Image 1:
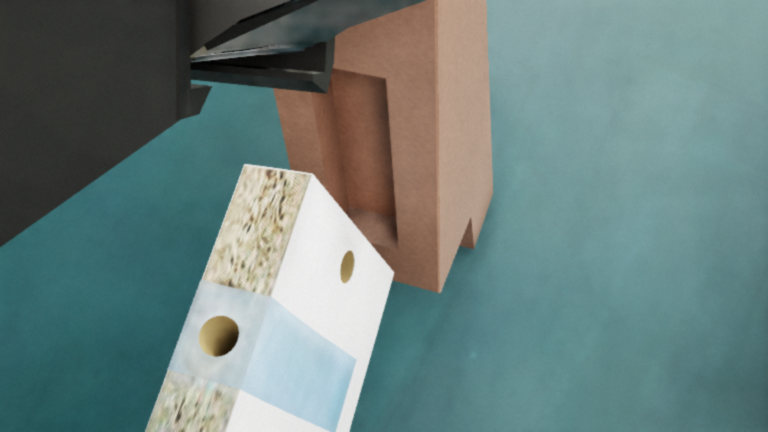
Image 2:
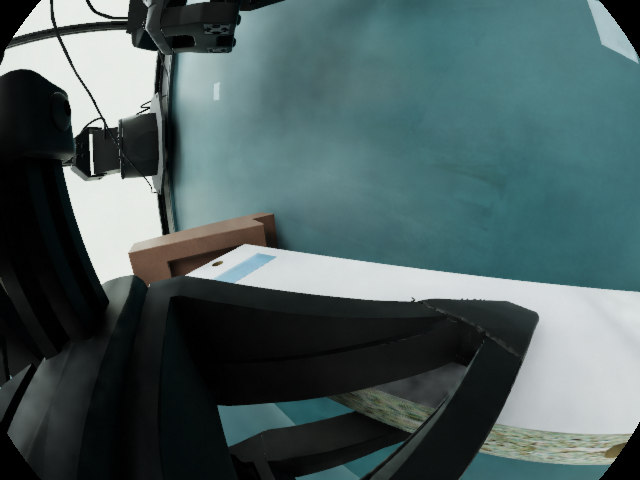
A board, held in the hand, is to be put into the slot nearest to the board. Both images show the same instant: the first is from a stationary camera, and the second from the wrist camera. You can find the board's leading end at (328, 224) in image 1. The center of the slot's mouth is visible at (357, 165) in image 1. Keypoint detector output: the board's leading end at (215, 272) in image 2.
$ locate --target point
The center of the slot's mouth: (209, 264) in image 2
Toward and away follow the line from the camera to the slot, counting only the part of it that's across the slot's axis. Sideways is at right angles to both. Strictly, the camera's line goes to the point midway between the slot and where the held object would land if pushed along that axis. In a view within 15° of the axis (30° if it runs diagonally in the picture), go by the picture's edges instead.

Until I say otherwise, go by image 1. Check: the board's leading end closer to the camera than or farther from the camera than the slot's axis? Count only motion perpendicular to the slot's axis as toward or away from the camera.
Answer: Farther
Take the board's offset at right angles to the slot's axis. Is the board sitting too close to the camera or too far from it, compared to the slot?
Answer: Too far
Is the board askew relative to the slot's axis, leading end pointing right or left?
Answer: Left
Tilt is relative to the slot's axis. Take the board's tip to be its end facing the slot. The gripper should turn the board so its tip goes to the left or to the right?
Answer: So the tip goes to the right.
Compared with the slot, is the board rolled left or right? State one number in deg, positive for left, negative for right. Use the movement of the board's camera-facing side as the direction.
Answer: 8
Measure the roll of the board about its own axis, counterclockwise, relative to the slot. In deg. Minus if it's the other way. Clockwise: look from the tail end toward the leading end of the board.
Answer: 8
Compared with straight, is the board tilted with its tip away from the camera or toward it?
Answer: It's tilted with its tip toward the camera.
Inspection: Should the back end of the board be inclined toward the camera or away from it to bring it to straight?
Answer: The back end should be inclined 16° toward the camera.
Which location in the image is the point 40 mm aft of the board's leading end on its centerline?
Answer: (271, 401)
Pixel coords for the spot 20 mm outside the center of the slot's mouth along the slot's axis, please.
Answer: (323, 228)
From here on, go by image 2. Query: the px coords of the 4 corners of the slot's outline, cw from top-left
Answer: (166, 261), (246, 243), (249, 267), (173, 286)
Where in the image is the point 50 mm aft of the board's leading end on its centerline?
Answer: (264, 291)
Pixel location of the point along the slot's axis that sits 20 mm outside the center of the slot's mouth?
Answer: (214, 274)
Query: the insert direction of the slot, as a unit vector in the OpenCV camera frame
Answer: [-0.54, -0.20, 0.82]
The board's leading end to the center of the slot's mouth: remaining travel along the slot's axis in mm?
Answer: 17.8 mm
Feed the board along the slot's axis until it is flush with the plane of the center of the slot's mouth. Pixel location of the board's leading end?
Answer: (210, 264)
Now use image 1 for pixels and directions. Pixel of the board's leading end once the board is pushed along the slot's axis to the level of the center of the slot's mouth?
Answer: (358, 168)
